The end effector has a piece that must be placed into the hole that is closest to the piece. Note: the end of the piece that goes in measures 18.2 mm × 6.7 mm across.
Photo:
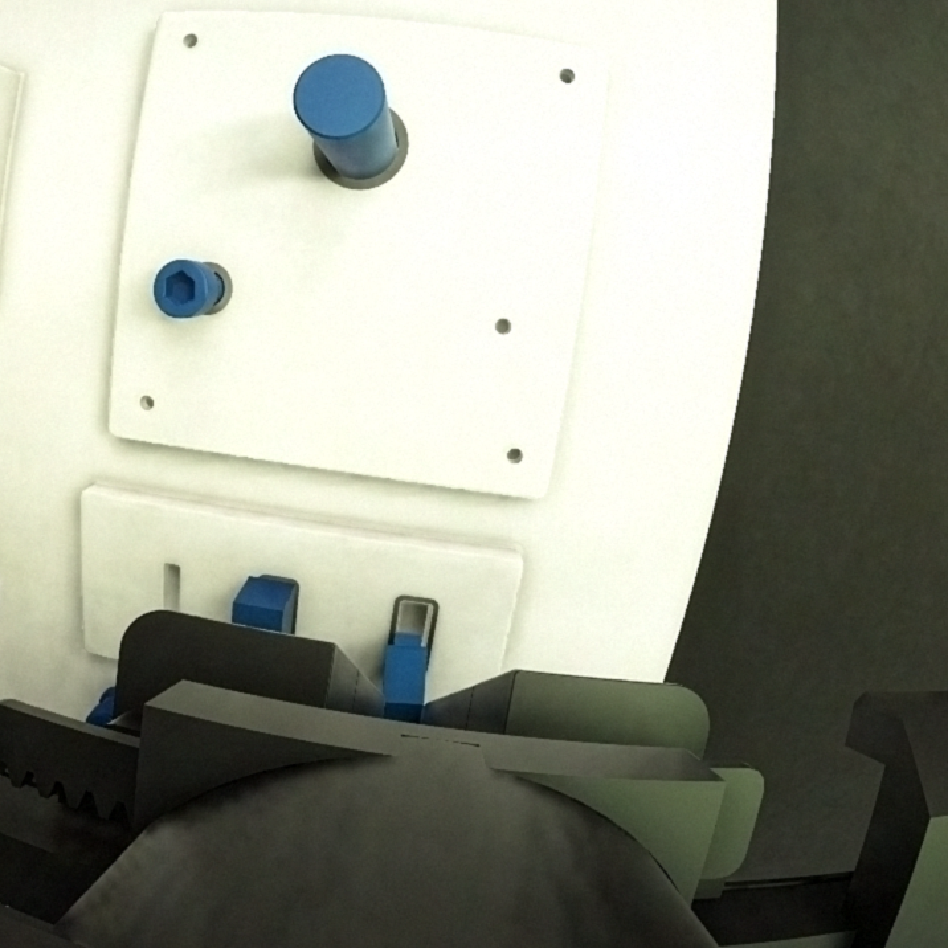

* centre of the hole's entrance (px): (411, 637)
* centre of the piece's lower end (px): (407, 663)
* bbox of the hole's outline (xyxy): [391, 601, 431, 671]
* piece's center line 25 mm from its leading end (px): (401, 718)
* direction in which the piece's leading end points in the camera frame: [0.09, -0.21, 0.97]
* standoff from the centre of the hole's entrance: 2.9 mm
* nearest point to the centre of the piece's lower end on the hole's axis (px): (410, 642)
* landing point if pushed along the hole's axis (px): (407, 657)
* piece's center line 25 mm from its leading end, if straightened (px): (403, 718)
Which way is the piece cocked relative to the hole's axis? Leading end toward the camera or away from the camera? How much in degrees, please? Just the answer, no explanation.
0°
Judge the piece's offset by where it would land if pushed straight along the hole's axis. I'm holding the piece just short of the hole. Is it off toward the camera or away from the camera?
It's off away from the camera.
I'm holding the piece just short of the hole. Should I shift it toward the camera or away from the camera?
I should shift it toward the camera.
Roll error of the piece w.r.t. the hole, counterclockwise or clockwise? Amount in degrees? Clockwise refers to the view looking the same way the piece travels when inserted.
counterclockwise, 6°
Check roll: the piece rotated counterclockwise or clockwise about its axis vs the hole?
counterclockwise
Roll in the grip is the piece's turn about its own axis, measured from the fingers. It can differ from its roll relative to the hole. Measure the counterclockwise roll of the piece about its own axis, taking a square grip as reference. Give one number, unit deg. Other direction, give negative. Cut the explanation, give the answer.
+6
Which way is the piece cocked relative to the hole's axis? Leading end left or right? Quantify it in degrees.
right, 1°
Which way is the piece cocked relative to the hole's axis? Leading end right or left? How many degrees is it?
right, 1°
